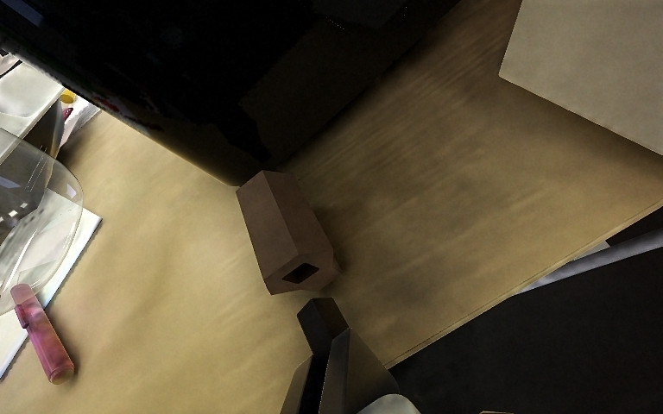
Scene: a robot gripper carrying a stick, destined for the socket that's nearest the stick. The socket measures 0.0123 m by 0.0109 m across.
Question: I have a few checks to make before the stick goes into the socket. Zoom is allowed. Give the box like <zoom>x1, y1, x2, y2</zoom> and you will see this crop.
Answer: <zoom>250, 220, 390, 360</zoom>
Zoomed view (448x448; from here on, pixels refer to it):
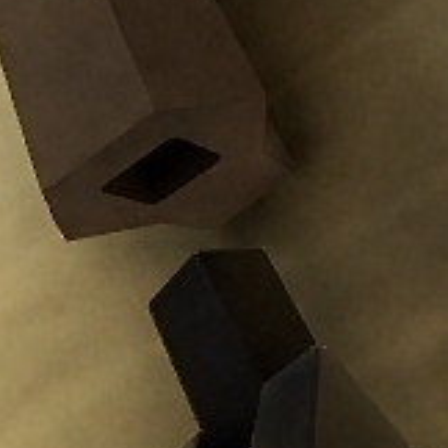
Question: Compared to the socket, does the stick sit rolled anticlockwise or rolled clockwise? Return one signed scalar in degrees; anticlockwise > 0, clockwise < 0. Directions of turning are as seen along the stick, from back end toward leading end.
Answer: +17
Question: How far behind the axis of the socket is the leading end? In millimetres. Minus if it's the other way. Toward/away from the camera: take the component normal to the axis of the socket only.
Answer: +0.1
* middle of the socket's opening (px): [163, 172]
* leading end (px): [205, 271]
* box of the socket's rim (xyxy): [96, 135, 225, 206]
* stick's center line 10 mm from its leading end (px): [248, 360]
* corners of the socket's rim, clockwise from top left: [96, 190], [173, 135], [225, 156], [155, 206]
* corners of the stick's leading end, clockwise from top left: [194, 246], [265, 240], [214, 293], [141, 304]
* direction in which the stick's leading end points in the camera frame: [-0.48, -0.64, 0.60]
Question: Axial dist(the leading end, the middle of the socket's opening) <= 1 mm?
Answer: no
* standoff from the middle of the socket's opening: 12.2 mm
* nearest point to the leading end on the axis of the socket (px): [205, 271]
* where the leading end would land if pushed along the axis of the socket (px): [164, 173]
